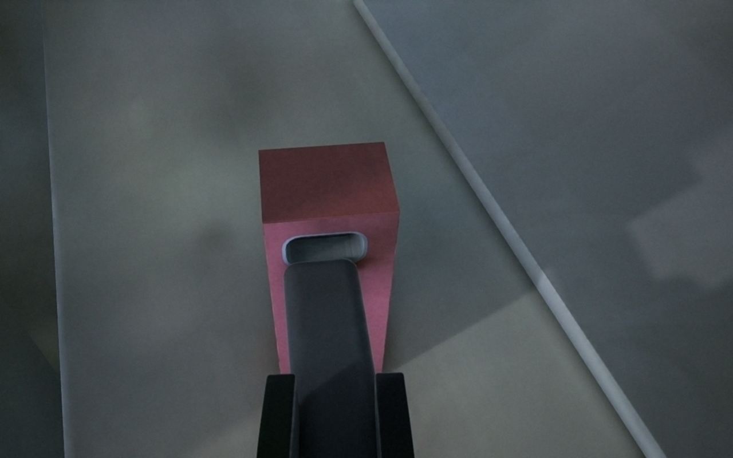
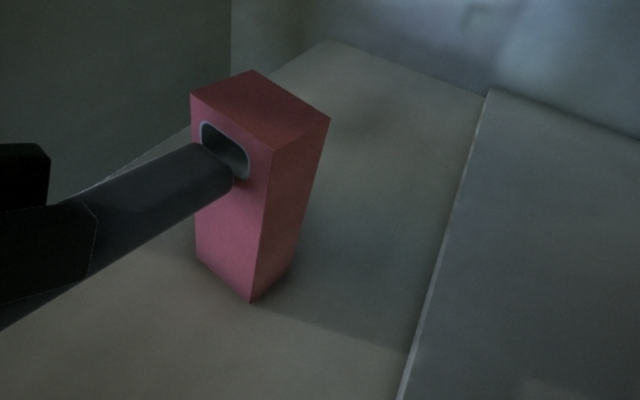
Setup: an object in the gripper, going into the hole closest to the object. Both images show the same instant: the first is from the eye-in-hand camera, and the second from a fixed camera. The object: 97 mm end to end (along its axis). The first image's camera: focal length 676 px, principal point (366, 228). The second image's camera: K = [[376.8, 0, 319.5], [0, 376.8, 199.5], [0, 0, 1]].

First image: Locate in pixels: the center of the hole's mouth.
(325, 250)
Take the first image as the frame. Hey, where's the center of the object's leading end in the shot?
(319, 267)
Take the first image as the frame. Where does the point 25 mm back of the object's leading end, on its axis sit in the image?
(327, 332)
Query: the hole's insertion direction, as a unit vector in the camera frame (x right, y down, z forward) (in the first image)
[-0.14, -0.76, 0.64]
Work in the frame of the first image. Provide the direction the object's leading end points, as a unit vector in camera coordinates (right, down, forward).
[-0.14, -0.75, 0.65]
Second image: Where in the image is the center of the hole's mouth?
(223, 150)
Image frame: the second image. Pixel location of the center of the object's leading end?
(217, 163)
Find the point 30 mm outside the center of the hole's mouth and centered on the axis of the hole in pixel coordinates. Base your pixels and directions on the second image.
(153, 187)
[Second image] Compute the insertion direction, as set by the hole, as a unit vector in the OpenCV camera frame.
[0.60, -0.48, 0.64]
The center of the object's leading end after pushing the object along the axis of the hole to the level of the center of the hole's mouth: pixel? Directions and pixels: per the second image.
(219, 162)
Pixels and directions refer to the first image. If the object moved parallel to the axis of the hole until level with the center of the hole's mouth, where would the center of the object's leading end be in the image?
(319, 264)
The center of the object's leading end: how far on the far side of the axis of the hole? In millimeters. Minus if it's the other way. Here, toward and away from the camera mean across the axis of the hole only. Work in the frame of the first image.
7.0
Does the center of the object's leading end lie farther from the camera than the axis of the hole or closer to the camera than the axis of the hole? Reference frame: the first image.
farther
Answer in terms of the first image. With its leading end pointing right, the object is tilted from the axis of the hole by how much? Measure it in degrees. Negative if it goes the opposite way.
0
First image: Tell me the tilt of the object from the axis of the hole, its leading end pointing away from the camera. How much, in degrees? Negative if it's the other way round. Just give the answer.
1
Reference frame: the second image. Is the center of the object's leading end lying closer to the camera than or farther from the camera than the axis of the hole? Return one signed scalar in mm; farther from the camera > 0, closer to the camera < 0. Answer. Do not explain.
6.7
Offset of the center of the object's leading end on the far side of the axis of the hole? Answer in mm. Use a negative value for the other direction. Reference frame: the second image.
6.7
